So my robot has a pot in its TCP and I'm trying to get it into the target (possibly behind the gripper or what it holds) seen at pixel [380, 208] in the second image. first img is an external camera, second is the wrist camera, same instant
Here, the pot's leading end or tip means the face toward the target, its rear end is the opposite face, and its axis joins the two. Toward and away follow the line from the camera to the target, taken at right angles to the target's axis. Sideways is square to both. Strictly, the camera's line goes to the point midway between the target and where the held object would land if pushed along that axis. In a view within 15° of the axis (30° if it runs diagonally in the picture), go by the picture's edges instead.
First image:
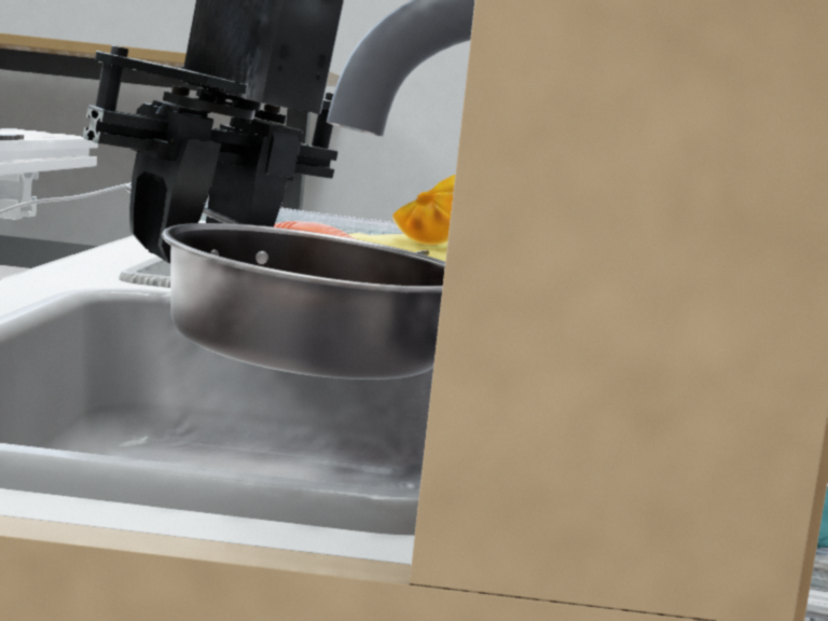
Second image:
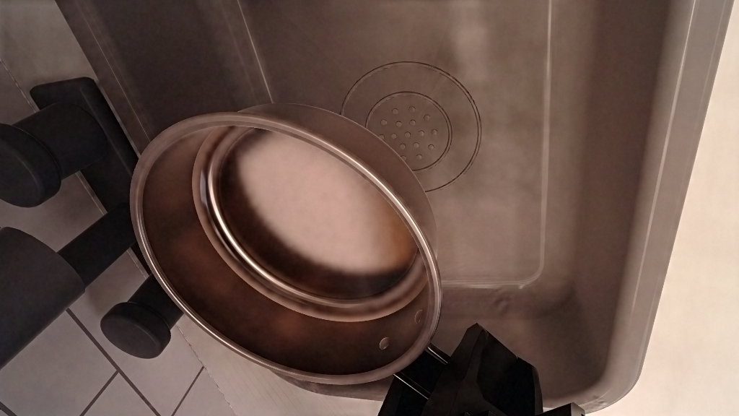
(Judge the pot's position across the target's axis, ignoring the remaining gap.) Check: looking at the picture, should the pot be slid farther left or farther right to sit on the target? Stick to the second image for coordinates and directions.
Farther right
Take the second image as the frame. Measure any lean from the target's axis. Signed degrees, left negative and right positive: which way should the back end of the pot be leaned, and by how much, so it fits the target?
+3°
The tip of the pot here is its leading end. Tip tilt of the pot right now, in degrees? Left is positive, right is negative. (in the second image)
-3°
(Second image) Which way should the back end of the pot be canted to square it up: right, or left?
It should be canted right.
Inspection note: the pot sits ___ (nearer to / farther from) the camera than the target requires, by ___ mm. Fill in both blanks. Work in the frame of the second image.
Farther from, 10.7 mm
